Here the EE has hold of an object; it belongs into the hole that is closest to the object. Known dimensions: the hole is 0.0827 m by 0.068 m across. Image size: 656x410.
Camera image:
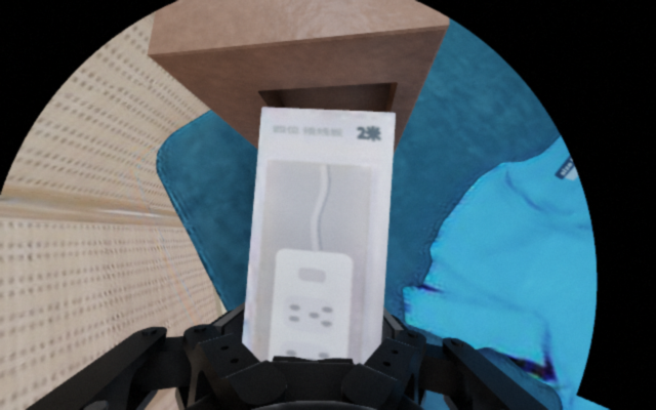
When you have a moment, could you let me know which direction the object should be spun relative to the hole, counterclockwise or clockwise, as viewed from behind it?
Counterclockwise

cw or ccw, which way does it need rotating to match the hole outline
ccw

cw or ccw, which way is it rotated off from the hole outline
cw

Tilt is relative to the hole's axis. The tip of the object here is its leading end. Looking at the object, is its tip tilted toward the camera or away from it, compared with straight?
toward

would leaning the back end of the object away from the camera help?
no
